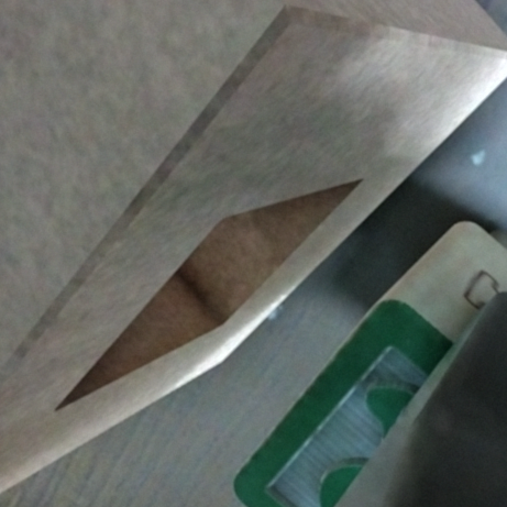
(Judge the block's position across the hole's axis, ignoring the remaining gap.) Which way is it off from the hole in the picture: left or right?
Right
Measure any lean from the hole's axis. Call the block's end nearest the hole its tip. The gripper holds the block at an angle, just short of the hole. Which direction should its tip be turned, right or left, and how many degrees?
Right, 8.5 degrees
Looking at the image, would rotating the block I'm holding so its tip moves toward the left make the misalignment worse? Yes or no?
Yes
